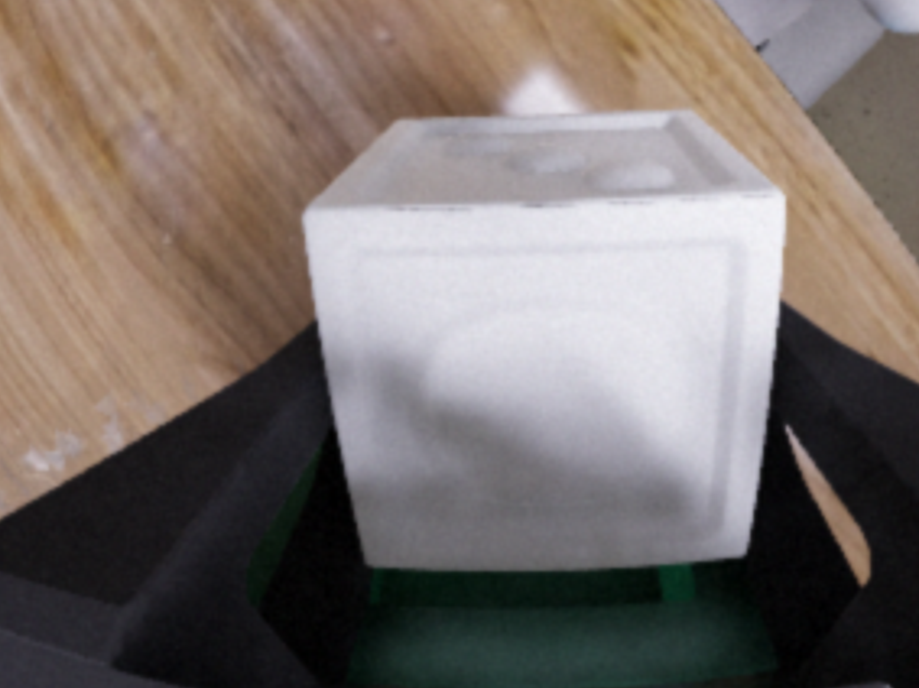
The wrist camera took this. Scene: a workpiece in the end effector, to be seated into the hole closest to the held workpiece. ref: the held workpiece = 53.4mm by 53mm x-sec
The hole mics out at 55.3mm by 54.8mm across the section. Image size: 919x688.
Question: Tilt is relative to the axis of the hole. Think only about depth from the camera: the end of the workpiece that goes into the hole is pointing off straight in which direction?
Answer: Toward the camera
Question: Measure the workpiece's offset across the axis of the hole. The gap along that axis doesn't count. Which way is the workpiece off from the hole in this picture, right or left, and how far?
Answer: Right, 7.6 mm
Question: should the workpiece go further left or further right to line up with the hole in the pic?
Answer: further left
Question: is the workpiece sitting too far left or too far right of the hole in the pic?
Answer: too far right
